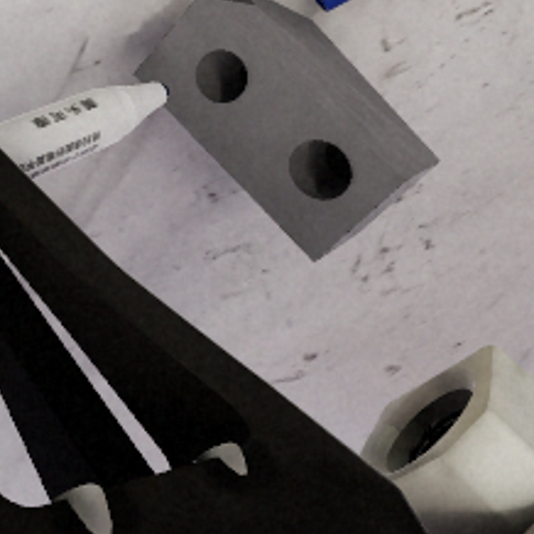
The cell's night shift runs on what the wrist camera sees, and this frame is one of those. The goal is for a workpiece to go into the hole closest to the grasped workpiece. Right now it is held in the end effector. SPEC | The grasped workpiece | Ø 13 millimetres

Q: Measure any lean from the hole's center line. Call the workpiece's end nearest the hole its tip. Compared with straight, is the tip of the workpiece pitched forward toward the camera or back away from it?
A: The tip is pitched forward toward the camera.

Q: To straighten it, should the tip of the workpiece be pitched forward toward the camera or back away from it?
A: The tip should be pitched back away from the camera.

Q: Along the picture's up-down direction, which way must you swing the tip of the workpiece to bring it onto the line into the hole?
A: Downward

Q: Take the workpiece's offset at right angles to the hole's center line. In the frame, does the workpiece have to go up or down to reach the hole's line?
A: It has to go up in the frame.

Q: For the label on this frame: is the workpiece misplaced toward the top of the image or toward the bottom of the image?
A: Bottom

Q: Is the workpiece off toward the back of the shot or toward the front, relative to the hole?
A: Toward the back

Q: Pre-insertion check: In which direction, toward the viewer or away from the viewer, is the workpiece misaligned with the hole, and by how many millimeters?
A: Away from the viewer, 1.3 mm

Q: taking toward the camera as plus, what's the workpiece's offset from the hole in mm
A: -1.3 mm
